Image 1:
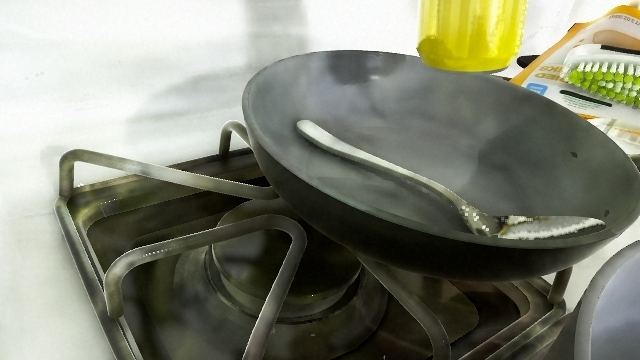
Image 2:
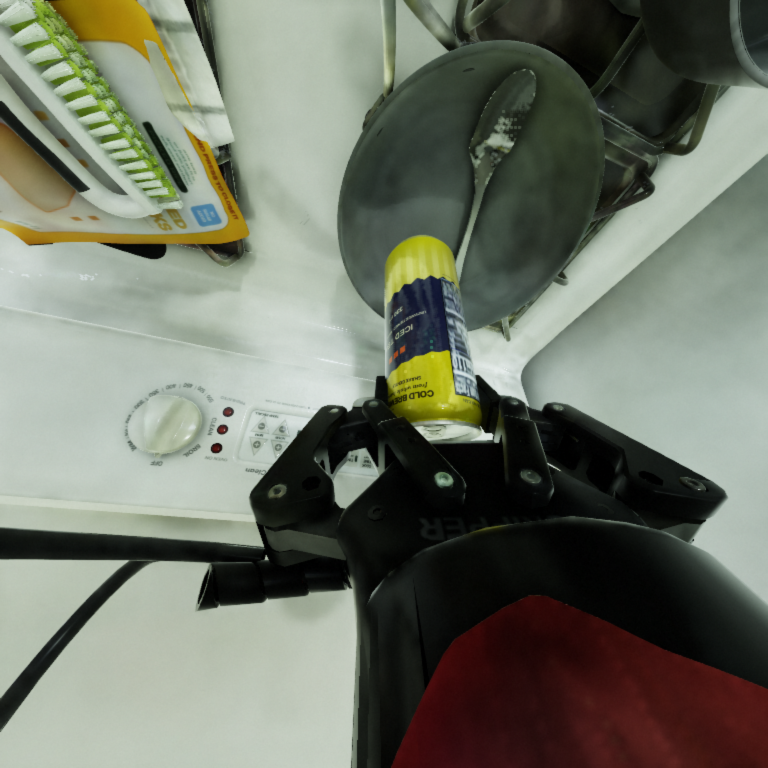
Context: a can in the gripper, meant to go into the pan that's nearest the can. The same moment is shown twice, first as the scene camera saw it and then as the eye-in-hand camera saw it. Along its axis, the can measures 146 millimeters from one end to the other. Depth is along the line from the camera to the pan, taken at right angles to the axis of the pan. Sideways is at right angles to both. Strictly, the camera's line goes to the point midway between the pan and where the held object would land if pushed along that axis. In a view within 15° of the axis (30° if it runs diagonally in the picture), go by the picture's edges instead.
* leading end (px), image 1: (464, 64)
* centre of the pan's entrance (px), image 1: (436, 118)
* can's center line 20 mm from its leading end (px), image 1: (468, 28)
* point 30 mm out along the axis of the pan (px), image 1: (452, 64)
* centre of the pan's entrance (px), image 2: (456, 244)
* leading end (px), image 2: (418, 261)
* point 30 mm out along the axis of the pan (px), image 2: (462, 262)
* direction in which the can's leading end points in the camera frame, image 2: [0.00, -0.91, 0.42]
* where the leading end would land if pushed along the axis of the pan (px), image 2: (416, 249)
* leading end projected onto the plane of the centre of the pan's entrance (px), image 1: (453, 99)

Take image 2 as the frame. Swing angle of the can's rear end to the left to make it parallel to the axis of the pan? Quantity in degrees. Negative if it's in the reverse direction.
-2

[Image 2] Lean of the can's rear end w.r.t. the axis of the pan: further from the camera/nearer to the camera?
further

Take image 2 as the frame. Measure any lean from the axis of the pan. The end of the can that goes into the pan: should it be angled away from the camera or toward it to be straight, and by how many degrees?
Away from the camera, 11°

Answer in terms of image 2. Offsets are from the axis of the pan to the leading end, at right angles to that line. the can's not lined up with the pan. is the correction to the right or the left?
to the right

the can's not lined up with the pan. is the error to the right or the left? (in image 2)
to the left

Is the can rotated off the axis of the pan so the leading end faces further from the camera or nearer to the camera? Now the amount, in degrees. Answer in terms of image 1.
2 degrees nearer
